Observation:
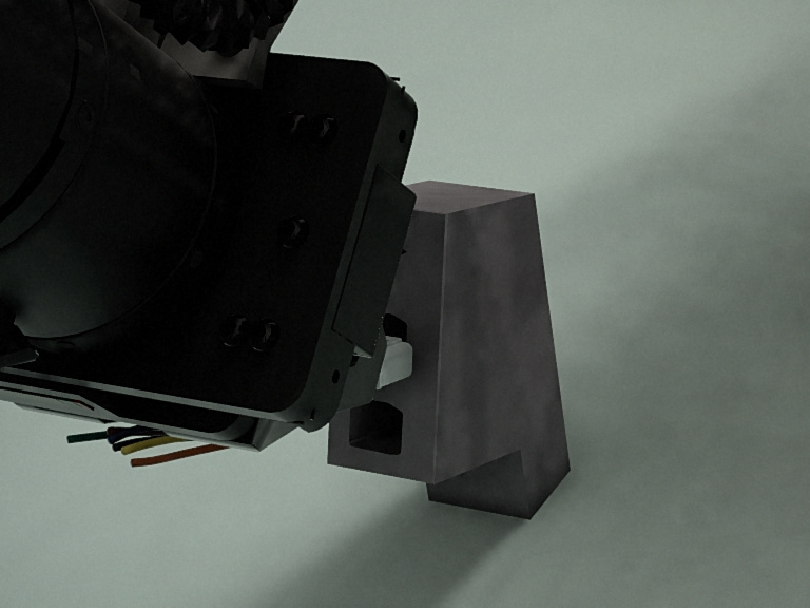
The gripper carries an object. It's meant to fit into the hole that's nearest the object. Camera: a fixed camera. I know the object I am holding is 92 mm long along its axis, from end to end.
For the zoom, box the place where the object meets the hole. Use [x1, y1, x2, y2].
[320, 270, 490, 440]
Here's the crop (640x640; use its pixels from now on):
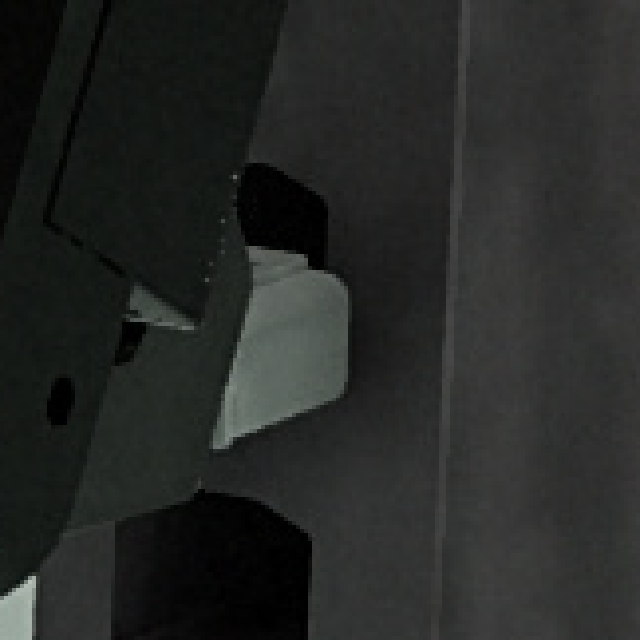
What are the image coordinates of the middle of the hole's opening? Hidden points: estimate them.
[225, 256]
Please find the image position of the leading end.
[267, 321]
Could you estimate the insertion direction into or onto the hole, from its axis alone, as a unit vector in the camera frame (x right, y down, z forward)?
[0.49, -0.14, 0.86]
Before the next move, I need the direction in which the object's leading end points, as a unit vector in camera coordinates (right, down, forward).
[0.49, -0.16, 0.86]
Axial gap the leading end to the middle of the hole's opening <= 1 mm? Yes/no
yes
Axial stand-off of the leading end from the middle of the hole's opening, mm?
0.4 mm
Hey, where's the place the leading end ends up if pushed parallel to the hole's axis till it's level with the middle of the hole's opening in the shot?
[270, 320]
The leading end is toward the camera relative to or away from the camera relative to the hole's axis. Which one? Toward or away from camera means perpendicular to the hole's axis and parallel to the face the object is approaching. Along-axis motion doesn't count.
toward
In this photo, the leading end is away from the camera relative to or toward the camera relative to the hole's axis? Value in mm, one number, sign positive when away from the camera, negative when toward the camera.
-1.7
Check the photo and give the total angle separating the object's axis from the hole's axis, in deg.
1.2°
